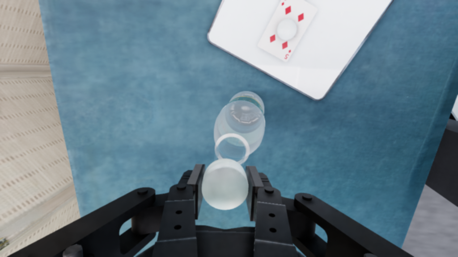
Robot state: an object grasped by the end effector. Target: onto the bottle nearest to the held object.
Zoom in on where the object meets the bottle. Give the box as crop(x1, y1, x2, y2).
crop(170, 130, 270, 230)
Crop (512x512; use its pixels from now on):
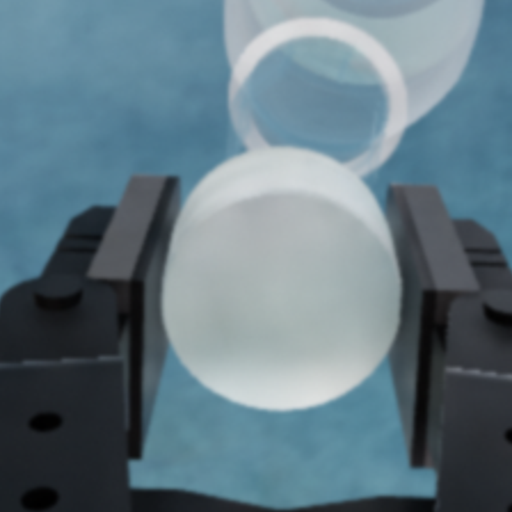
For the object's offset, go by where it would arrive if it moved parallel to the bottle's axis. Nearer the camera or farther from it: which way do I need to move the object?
Nearer the camera.
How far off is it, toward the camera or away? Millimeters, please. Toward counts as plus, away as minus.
-7.6 mm
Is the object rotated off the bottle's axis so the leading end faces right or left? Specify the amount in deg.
Left, 8°
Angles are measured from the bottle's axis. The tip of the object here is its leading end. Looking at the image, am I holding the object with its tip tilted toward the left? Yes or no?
Yes
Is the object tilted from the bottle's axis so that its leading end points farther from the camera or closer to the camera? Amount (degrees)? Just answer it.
Farther, 6°
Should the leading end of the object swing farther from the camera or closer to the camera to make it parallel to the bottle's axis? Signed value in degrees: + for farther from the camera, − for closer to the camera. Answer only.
-6
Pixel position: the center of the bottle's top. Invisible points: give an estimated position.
(302,145)
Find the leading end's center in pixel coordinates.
(281,246)
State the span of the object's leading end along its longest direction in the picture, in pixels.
214 px
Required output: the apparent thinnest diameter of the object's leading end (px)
196 px
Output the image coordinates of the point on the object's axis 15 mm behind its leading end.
(281,299)
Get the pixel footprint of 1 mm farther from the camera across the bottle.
5.8
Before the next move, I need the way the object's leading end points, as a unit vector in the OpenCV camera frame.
[-0.02, -0.22, 0.98]
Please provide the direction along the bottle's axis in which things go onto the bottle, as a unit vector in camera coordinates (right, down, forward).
[0.15, -0.27, 0.95]
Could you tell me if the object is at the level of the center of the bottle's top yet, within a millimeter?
No
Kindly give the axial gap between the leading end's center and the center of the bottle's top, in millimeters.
17.8 mm
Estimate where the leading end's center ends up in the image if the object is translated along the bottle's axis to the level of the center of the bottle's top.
(300,190)
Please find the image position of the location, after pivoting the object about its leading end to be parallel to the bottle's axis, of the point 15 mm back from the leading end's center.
(262,305)
